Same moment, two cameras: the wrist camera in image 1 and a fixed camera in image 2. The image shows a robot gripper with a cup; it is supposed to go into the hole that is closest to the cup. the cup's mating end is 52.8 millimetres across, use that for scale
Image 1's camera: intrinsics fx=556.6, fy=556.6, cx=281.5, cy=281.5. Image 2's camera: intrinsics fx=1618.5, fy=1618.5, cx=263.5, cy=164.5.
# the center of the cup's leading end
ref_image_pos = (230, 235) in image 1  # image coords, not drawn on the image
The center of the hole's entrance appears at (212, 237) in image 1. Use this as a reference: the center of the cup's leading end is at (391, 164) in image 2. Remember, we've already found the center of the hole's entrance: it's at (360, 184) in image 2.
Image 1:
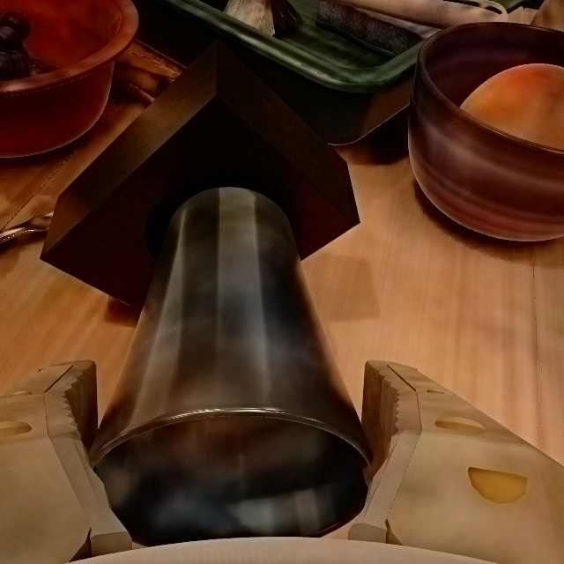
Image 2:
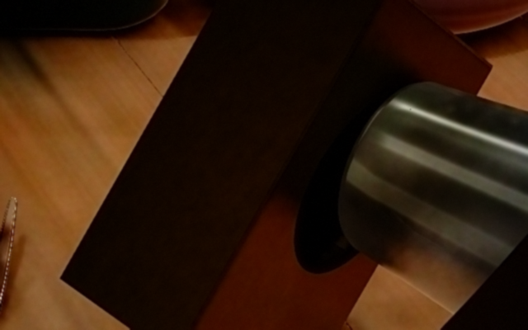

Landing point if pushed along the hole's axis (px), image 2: (379, 157)
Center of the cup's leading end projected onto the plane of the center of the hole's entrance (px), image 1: (230, 228)
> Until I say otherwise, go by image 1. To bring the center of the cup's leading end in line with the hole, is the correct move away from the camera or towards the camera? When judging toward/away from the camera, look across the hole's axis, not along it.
Away
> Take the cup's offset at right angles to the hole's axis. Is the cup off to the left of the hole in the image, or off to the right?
It's off to the right.
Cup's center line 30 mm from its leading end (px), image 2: (485, 208)
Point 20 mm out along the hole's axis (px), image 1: (211, 274)
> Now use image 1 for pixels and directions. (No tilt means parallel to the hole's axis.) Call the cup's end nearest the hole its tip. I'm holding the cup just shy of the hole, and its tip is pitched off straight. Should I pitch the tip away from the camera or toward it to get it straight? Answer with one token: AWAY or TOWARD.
TOWARD
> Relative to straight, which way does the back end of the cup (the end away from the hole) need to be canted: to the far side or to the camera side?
Far side
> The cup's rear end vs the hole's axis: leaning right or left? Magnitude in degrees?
0°
